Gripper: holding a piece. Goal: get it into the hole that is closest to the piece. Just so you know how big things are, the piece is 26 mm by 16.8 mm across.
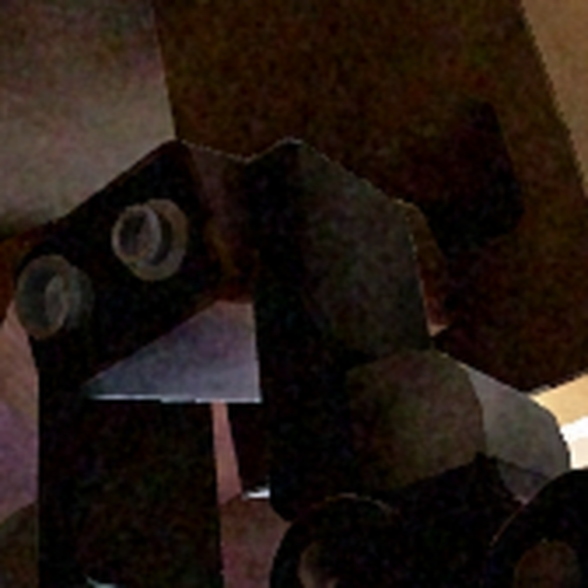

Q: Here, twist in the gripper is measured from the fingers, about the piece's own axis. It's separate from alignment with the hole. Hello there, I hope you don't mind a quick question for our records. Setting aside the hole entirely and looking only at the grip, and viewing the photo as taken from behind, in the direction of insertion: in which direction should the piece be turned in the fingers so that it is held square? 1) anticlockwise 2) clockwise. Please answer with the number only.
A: 2
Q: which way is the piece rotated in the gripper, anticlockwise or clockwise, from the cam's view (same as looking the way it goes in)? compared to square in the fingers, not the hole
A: anticlockwise
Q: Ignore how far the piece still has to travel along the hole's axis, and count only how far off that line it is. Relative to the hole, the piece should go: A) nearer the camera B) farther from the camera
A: A
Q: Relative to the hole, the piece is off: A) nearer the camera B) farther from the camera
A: B
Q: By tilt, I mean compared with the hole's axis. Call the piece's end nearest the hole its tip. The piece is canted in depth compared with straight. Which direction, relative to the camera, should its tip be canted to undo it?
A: Toward the camera
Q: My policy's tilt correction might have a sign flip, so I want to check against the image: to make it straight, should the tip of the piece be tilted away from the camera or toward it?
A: The tip should be tilted toward the camera.
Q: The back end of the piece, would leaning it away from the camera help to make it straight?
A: Yes
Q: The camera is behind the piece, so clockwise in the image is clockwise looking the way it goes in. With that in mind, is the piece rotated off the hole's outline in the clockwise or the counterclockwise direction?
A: It's rotated off in the counterclockwise direction.
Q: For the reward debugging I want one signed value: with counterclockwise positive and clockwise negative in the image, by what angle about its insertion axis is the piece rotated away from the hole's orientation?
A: 7.7°
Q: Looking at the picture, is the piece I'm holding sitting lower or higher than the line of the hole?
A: lower
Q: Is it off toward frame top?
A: No
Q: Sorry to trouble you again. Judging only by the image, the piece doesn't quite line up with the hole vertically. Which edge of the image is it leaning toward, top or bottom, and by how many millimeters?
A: Bottom, 14.3 mm
